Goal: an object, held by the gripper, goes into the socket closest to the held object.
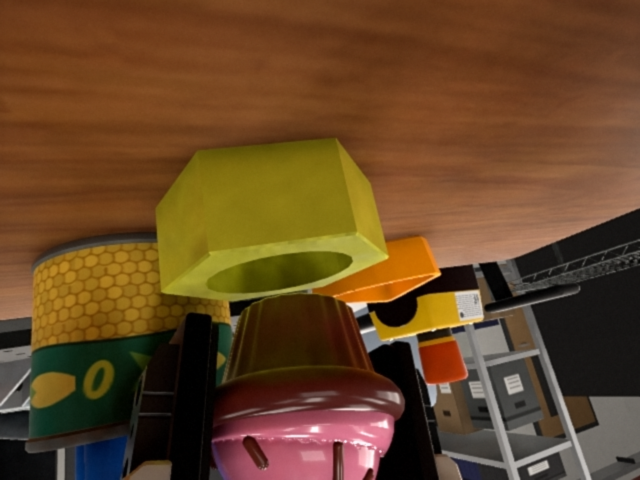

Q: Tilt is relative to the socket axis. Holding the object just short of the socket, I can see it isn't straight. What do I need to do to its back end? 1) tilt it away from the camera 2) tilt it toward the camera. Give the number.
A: 1
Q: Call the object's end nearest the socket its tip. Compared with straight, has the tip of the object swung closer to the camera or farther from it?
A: farther
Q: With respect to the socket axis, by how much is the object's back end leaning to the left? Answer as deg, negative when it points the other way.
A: 7
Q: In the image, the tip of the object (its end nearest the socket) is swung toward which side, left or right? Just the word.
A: right
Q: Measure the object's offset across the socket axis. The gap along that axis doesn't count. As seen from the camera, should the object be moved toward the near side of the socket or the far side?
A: near
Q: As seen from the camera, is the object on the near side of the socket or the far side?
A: far
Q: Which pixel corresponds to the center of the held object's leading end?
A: (296, 316)
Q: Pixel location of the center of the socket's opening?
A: (281, 275)
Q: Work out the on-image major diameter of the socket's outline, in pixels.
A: 149
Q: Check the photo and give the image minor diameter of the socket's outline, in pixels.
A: 34
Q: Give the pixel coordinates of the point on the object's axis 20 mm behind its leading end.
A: (300, 388)
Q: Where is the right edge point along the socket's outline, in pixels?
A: (352, 262)
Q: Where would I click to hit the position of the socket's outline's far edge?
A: (284, 289)
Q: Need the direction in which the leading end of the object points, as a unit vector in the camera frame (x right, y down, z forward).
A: [-0.08, -0.83, 0.55]
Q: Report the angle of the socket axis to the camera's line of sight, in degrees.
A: 77
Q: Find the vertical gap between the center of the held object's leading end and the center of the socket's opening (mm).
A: 10.9
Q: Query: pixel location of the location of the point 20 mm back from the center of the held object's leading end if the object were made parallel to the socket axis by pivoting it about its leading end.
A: (309, 389)
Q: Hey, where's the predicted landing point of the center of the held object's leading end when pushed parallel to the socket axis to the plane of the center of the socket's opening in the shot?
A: (290, 280)
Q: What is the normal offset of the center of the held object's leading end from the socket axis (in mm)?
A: 9.2
